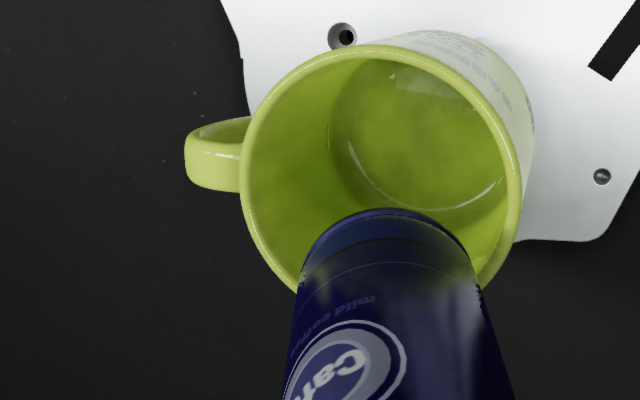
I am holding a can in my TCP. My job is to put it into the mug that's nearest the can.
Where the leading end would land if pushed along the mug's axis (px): (394, 274)
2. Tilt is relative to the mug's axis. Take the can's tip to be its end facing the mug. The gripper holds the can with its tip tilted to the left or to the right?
The tip is tilted to the left.
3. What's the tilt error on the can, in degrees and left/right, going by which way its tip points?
16° left
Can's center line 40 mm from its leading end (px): (392, 366)
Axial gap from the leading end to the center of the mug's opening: 11 mm
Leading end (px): (386, 287)
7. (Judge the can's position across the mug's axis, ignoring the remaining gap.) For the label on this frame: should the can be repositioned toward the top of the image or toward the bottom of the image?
Top
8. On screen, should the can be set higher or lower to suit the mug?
higher
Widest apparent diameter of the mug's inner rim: 269 px
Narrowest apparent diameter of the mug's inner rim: 251 px
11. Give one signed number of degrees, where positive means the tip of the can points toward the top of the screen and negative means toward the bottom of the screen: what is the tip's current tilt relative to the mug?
6
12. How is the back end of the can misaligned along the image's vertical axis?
Tilted down
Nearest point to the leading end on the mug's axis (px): (361, 203)
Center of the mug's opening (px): (370, 193)
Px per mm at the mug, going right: 3.3
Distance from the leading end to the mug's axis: 26 mm
